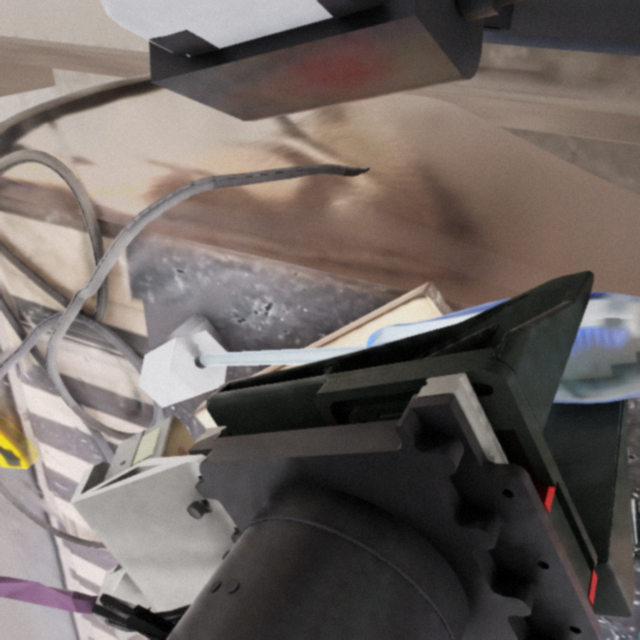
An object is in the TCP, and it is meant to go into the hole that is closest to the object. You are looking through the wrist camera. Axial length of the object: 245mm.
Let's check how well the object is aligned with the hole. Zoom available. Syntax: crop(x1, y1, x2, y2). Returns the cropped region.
crop(160, 300, 260, 400)
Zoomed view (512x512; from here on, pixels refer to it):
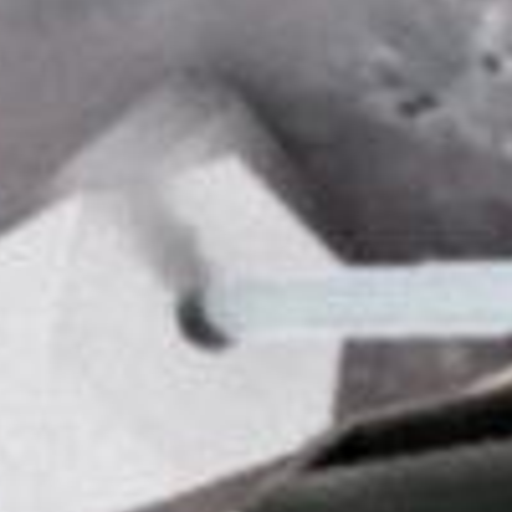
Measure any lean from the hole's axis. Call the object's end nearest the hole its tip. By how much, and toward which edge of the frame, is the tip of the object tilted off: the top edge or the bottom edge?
12° toward the top edge
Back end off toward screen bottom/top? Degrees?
Toward screen bottom, 12°
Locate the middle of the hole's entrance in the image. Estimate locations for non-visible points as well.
(210, 315)
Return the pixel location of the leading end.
(224, 306)
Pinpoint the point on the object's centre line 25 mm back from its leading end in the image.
(347, 301)
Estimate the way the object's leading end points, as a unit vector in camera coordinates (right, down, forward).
[-0.68, 0.07, 0.73]
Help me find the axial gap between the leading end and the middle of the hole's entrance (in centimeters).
0.34
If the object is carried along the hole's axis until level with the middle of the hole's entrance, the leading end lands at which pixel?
(210, 312)
